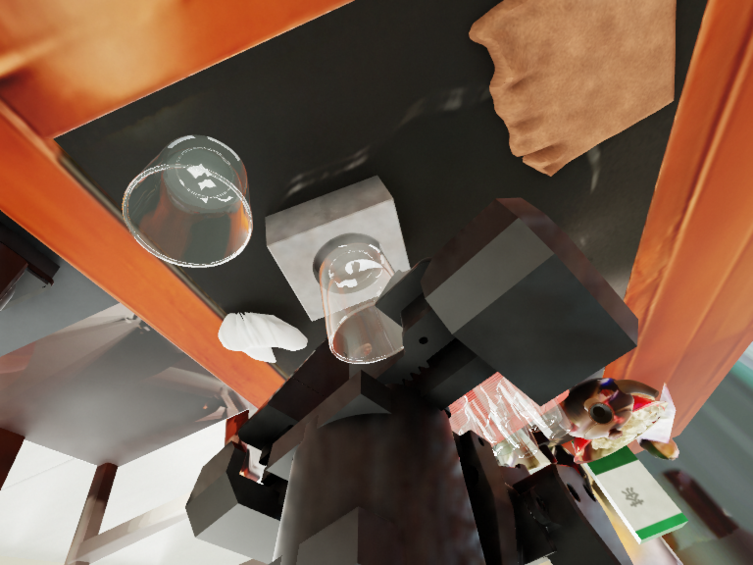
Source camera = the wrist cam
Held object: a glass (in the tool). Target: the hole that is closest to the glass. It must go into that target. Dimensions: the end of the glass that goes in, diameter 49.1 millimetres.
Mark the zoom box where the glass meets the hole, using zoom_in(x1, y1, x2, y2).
zoom_in(260, 180, 430, 350)
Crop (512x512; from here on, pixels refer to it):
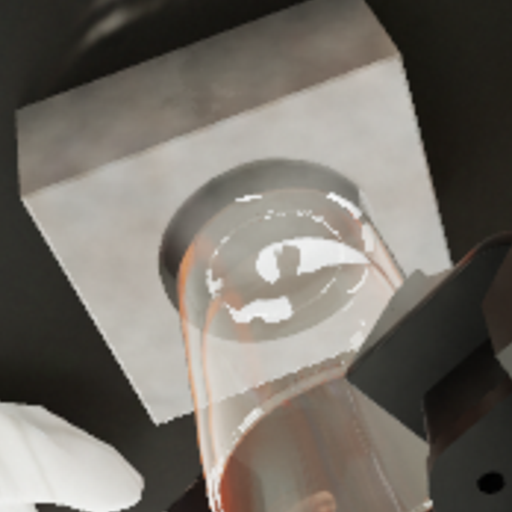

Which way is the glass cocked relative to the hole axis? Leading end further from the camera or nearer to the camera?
Nearer

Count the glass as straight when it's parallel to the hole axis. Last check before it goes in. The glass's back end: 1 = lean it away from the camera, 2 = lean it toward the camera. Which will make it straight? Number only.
2

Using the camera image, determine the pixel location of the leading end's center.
[275, 265]

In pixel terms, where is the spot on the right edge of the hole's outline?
[375, 218]

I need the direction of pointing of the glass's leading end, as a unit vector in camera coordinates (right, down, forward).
[-0.31, -0.67, 0.67]

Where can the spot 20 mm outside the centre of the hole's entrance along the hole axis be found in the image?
[289, 310]

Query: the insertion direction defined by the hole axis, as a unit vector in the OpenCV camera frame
[-0.27, -0.62, 0.74]

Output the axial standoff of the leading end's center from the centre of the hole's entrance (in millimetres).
4.2 mm

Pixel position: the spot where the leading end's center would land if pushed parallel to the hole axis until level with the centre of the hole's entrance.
[271, 254]

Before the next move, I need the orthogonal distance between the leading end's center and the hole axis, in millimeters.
0.6 mm
